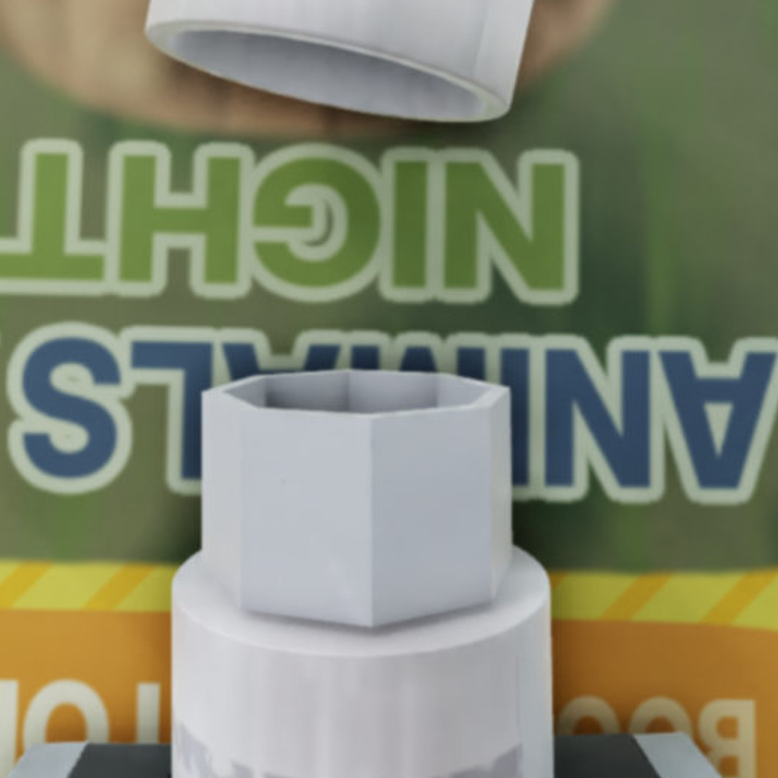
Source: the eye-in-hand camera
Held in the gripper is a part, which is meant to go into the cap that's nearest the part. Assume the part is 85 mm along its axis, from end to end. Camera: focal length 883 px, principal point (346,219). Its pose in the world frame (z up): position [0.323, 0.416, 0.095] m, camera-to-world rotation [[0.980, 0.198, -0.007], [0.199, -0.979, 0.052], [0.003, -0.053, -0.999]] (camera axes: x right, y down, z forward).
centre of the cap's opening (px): (327,79)
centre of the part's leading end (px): (357,388)
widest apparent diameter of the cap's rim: 324 px
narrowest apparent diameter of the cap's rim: 57 px
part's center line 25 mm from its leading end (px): (361,716)
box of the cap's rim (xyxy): [169, 30, 485, 118]
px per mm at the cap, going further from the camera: 2.3
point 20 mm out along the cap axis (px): (276,328)
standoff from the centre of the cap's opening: 23.3 mm
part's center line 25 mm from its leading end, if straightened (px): (293,706)
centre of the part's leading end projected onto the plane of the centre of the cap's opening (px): (416,96)
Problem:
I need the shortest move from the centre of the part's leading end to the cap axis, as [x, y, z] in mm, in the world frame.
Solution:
[-7.1, 0.0, -0.3]
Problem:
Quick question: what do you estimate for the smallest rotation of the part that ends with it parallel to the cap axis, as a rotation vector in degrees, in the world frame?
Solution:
[1, 0, -12]
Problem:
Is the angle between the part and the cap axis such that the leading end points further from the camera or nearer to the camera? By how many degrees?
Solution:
further, 1.1°
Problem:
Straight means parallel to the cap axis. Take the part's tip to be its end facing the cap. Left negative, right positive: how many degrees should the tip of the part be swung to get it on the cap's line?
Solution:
12.0°
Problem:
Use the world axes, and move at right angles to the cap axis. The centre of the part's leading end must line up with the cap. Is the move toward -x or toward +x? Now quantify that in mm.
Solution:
-x, 7.1 mm
